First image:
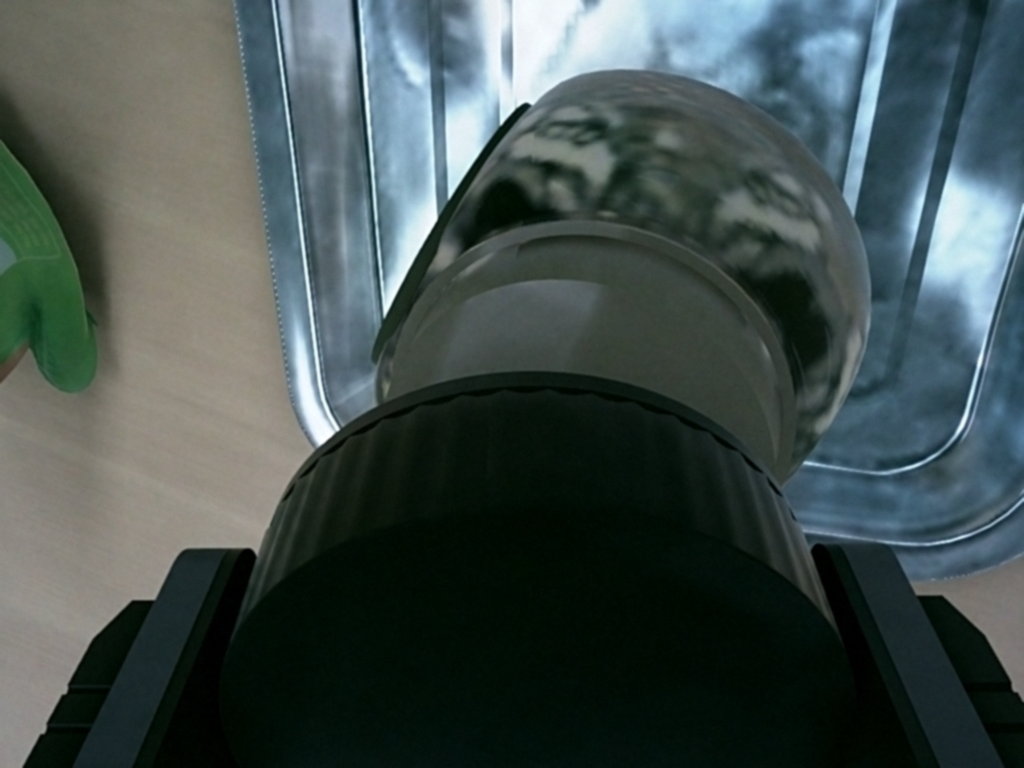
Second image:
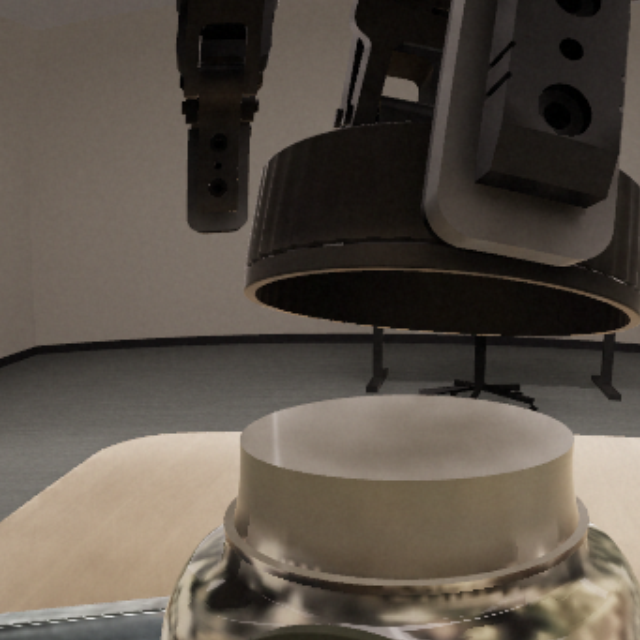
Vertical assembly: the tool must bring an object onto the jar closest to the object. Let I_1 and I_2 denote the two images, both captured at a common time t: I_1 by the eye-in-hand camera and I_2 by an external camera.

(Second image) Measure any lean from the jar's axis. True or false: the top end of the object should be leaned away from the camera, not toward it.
False
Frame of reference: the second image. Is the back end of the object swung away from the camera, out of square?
Yes
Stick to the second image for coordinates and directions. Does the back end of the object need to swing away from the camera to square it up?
No
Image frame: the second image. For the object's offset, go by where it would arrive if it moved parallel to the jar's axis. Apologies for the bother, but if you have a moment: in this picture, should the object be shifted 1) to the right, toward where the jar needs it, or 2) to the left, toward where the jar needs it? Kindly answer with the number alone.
2
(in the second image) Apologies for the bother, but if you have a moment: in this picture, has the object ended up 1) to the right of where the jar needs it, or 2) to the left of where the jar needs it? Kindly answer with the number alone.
1
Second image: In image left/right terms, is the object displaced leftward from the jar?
No
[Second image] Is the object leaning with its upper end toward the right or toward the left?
Its upper end is leaning toward the right.
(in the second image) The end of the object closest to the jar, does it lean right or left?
It leans left.
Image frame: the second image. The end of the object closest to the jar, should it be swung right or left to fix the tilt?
It should be swung right.
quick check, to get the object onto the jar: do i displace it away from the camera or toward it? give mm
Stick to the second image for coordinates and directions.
toward the camera, 1 mm
